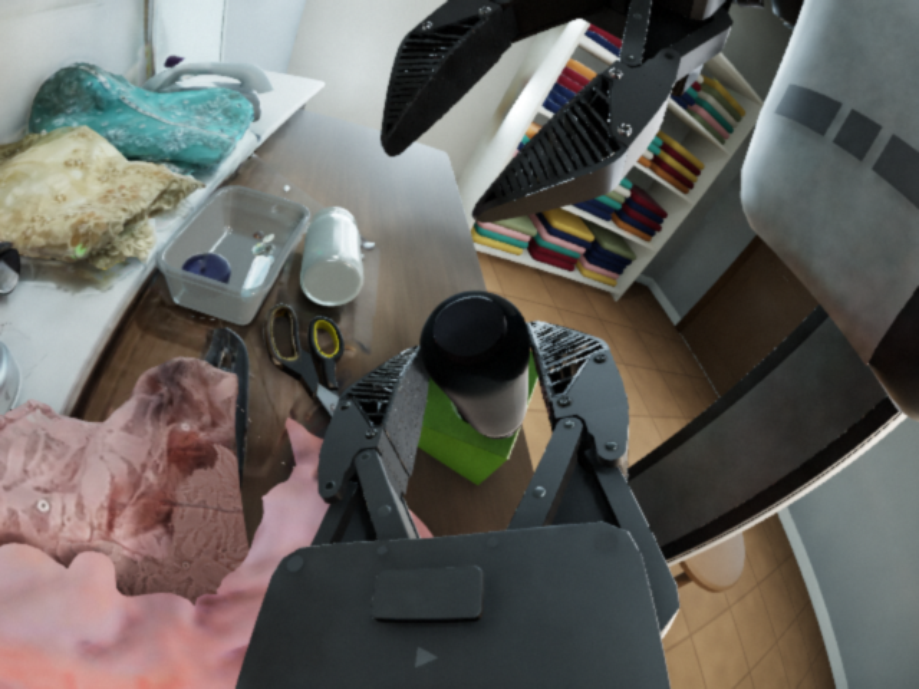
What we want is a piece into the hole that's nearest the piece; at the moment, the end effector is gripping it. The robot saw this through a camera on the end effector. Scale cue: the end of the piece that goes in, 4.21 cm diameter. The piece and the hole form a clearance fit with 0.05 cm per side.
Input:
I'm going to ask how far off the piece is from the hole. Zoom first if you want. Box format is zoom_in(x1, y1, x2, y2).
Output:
zoom_in(360, 270, 600, 510)
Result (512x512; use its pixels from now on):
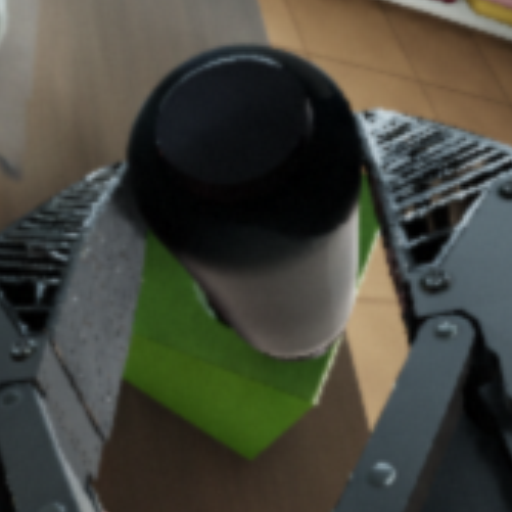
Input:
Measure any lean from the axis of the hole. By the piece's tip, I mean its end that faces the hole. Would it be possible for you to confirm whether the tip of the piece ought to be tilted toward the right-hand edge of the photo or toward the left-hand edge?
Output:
It ought to be tilted toward the left-hand edge.
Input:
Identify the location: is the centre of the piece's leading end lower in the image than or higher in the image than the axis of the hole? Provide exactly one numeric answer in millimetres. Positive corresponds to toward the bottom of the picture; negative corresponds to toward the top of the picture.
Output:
14
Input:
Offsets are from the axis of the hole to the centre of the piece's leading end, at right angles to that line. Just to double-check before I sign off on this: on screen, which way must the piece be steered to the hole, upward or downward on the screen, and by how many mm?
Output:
Upward, 14 mm
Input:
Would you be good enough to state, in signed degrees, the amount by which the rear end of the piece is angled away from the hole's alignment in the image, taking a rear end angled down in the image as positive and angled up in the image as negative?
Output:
-10°
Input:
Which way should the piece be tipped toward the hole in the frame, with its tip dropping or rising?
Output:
rising
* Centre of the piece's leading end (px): (294, 307)
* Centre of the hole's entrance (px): (254, 268)
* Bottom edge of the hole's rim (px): (255, 332)
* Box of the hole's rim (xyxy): [191, 206, 318, 332]
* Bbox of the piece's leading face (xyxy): [238, 254, 350, 362]
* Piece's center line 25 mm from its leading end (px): (286, 285)
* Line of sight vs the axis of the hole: 10°
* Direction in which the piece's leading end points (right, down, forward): [0.18, 0.43, 0.88]
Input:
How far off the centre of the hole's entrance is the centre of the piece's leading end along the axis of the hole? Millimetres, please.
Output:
Hard to tell when looking along the axis: about 0 to 19 mm. A side view would help.
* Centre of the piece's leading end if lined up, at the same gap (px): (253, 266)
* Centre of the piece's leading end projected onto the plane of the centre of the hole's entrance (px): (294, 309)
